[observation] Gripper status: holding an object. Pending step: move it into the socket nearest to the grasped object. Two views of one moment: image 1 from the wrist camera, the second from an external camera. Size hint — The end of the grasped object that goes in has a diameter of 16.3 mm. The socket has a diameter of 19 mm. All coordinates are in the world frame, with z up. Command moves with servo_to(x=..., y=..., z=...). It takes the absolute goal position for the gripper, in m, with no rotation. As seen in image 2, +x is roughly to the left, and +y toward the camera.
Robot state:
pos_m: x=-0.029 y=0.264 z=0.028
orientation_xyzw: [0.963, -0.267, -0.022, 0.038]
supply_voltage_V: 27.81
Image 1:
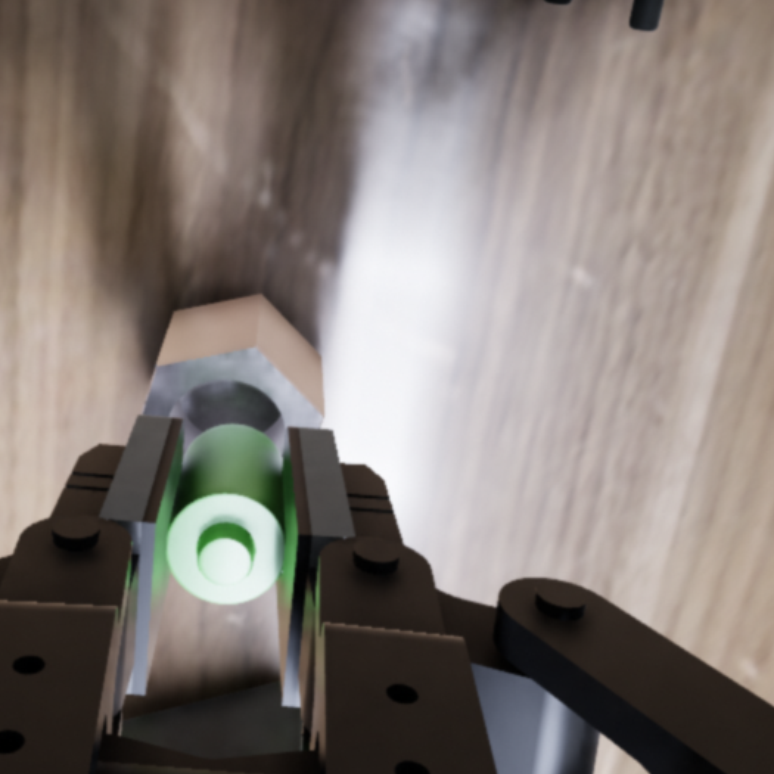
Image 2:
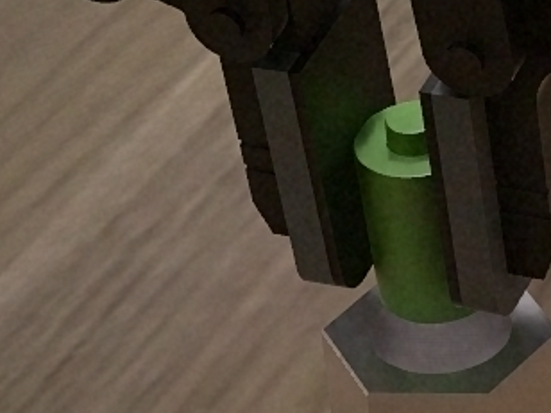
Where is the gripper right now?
x=-0.029 y=0.264 z=0.028
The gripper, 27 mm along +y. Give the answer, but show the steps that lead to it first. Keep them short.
Now at x=-0.029 y=0.264 z=0.028
Move by x=0.000 y=0.027 z=0.000
x: -0.029 + 0.000 = -0.029
y: 0.264 + 0.027 = 0.291
z: 0.028 + 0.000 = 0.028
Answer: servo_to(x=-0.029, y=0.291, z=0.028)
